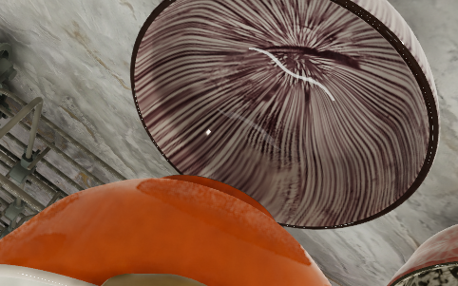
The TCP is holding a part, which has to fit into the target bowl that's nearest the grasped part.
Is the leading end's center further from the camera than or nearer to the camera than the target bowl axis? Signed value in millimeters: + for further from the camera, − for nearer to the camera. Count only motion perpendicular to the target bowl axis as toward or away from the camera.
13.9
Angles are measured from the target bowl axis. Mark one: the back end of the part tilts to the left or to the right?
right
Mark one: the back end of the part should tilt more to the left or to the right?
left
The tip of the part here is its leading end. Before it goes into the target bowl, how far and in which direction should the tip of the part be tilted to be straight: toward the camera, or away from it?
1.9° toward the camera
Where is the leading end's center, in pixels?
(208, 221)
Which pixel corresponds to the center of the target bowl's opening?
(257, 129)
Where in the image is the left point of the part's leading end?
(142, 192)
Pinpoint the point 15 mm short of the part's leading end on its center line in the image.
(194, 256)
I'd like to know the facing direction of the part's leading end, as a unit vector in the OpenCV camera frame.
[0.37, -0.75, 0.54]
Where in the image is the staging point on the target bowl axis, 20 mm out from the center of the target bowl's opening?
(236, 165)
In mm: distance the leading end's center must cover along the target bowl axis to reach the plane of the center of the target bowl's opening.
37.7 mm
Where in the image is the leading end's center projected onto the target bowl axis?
(214, 201)
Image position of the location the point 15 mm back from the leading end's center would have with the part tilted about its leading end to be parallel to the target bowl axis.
(188, 254)
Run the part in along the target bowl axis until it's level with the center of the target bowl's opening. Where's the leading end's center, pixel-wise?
(248, 152)
